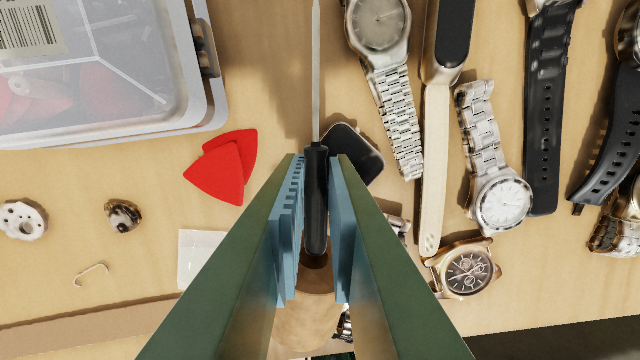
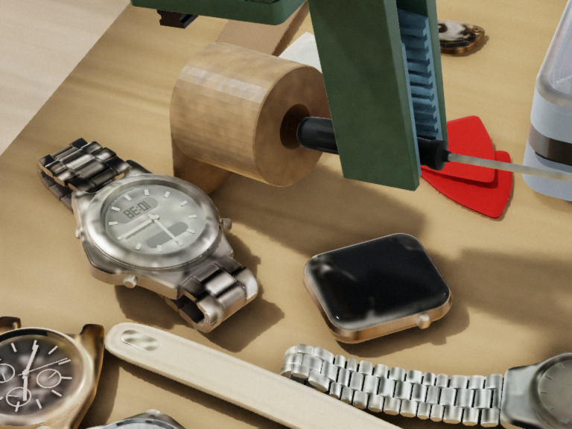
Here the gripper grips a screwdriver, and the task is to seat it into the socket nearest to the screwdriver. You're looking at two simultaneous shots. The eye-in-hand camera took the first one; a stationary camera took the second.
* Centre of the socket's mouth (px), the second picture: (295, 126)
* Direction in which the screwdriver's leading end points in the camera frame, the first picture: [-0.01, 0.92, 0.39]
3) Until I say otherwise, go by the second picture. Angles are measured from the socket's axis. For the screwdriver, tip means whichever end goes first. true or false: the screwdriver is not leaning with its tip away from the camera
true
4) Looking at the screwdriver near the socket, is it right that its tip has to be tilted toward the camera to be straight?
No
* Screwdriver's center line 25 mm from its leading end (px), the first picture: (315, 202)
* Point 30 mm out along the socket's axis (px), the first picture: (325, 199)
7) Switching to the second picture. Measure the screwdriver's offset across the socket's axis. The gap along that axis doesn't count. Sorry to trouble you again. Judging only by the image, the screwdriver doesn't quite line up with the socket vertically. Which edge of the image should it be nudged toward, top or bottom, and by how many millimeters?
Top, 1 mm
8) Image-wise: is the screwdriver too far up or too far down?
Too far down
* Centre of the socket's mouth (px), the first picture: (313, 256)
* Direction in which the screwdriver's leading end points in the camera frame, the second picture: [-0.86, -0.17, 0.48]
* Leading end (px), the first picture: (315, 250)
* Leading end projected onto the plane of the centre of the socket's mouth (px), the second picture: (294, 128)
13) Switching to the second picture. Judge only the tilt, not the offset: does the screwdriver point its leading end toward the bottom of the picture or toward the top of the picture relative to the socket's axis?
Down
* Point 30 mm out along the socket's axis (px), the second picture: (372, 150)
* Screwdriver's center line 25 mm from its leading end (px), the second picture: (373, 143)
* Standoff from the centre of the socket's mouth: 3 mm
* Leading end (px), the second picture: (302, 131)
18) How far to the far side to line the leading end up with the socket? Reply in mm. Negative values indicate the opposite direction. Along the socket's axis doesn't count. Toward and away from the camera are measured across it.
0
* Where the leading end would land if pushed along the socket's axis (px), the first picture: (314, 256)
